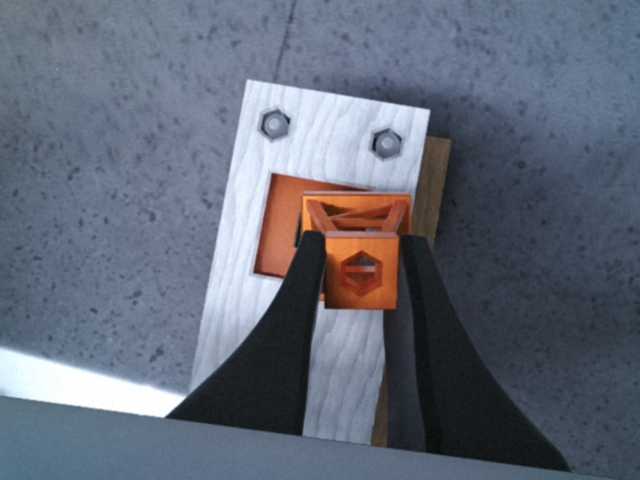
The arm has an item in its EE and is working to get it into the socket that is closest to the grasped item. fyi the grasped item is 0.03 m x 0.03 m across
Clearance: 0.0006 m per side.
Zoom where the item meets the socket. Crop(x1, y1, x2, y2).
crop(200, 80, 540, 420)
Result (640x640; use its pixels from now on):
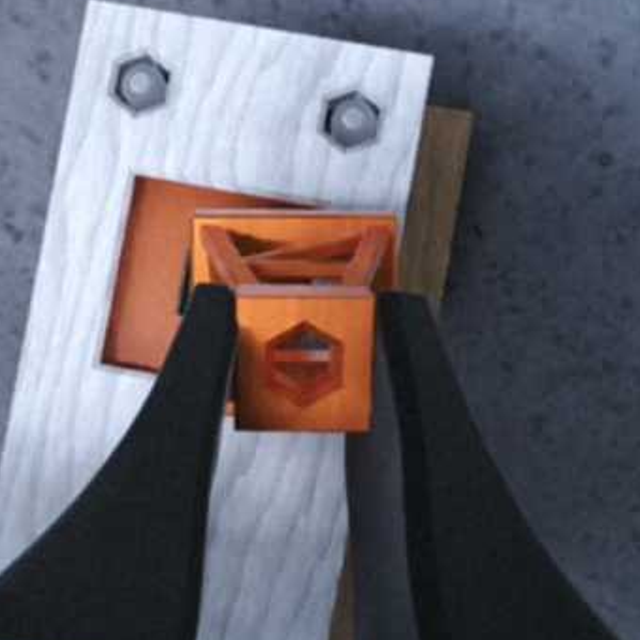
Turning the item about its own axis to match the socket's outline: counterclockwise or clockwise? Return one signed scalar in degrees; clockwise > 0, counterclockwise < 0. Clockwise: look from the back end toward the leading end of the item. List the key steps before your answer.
Across its leading end, its midline runs from (191, 307) to (389, 308)
Matched to the socket, that would run from (192, 290) to (387, 325)
So it's rolled about 10° counterclockwise
=> 10
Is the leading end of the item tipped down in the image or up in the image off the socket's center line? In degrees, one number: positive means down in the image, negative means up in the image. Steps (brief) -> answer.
Leading end at (290, 308)
30 mm back along its center line: (299, 347)
If it were straight, that would be at (286, 299)
The difference has a component of 47.6 px down in the image
At about 7.71 px/mm, that's 47.6 / 7.71 = 6.2 mm
Its back end leans asin(6.2 / 30) = 12° that way, so its leading end points up in the image
=> -12
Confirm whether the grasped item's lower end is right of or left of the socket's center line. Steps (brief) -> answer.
Leading end at (290, 308), socket at (211, 285)
Gap along the axis ≈ 8.5 mm
Pushed straight in, it lands at (291, 310)
Its miss has a component of 79.5 px right
Scale that way ≈ 6.32 px/mm
Offset = 79.5 / 6.32 = 12.6 mm
=> right
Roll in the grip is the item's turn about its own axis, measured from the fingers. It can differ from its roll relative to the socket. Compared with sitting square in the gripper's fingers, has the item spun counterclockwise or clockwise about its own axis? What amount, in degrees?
counterclockwise, 6°
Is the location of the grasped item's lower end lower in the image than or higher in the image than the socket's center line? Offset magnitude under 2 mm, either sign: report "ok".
lower
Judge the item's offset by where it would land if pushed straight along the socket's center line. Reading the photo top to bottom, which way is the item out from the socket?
Toward the bottom
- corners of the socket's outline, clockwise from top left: (131, 169), (329, 204), (293, 403), (94, 366)
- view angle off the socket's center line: 5°
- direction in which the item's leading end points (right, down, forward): [0.01, -0.16, 0.99]
